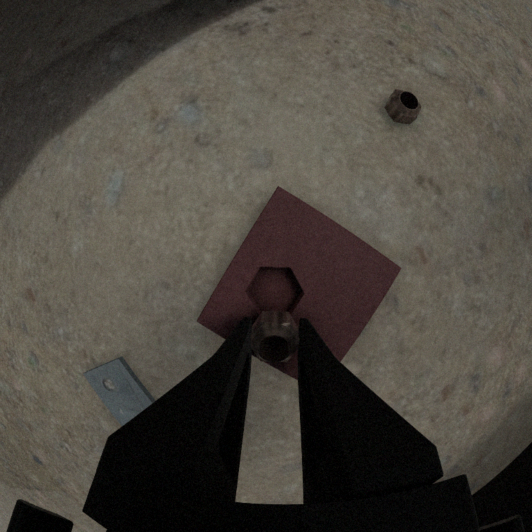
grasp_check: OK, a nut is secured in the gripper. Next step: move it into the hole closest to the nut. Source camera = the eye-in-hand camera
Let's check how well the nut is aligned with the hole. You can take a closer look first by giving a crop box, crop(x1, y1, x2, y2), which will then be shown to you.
crop(240, 250, 400, 410)
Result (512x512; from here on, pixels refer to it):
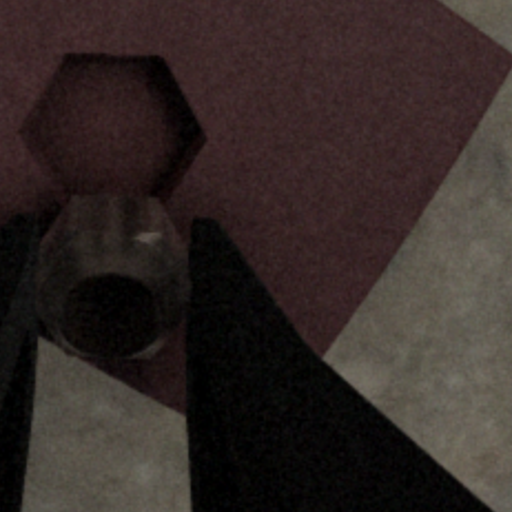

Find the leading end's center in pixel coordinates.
[112, 253]

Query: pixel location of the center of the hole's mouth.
[112, 135]

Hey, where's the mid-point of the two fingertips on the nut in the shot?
[114, 250]

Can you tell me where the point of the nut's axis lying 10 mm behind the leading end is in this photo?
[111, 293]

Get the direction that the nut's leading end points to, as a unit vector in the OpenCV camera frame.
[0.04, -0.29, 0.96]

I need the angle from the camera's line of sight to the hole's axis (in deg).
10

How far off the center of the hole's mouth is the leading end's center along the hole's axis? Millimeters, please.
Hard to tell from nearly end-on: roughly 6 to 19 mm. A look from the side would settle it.

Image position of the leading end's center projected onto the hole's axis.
[112, 147]

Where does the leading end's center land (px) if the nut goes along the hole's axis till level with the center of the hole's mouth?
[112, 235]

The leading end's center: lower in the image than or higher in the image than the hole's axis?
Lower

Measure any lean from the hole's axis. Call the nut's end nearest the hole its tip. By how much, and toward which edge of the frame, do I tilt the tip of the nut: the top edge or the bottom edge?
12° toward the bottom edge

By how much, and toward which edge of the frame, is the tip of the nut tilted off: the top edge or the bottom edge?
12° toward the top edge

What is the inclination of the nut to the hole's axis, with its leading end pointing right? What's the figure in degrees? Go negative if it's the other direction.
1
